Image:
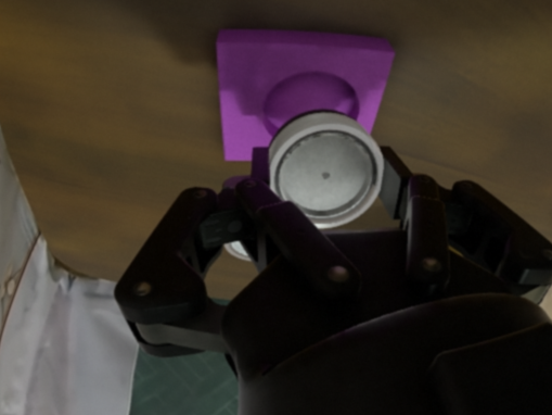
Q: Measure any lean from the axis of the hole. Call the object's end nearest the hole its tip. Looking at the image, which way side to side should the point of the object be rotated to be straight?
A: Right
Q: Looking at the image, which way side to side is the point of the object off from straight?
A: Left
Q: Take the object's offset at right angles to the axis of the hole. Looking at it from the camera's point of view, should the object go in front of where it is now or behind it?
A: front
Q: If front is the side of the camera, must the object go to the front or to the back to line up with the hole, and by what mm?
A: To the front, 2.6 mm.
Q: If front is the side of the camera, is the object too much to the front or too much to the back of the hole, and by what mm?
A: Too much to the back, 2.6 mm.
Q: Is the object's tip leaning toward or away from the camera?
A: It's leaning away from the camera.
